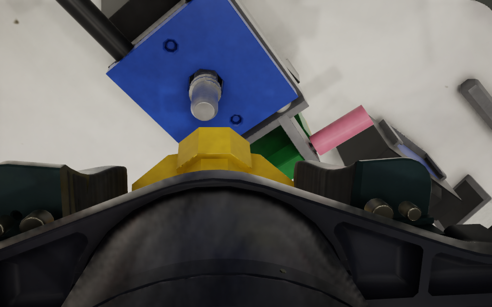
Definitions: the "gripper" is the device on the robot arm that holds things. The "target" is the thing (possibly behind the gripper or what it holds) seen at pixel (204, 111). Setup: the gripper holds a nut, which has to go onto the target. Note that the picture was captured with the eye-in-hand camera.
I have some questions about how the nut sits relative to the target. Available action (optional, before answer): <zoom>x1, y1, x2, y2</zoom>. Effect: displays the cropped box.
<zoom>150, 70, 290, 210</zoom>
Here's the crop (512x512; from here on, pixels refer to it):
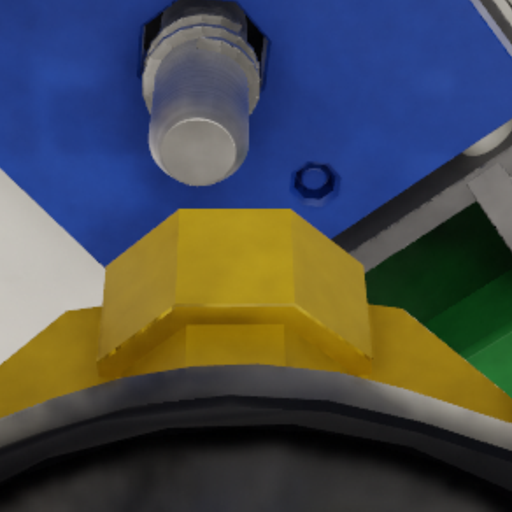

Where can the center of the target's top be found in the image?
(198, 153)

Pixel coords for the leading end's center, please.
(236, 300)

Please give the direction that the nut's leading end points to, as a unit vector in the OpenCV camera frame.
[-0.06, -0.71, 0.71]

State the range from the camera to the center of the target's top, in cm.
21.6 cm

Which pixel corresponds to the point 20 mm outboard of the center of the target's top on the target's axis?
(195, 219)

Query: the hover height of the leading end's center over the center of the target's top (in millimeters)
37 mm

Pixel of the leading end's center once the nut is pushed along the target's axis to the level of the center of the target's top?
(235, 167)

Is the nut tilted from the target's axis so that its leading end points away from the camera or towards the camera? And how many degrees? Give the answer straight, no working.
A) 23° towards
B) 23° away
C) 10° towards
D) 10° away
C

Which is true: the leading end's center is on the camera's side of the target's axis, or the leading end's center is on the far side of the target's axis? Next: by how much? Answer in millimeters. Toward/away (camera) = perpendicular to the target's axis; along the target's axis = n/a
Far side, 2 mm

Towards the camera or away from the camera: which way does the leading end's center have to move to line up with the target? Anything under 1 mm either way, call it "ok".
Towards

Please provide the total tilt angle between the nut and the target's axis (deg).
10°
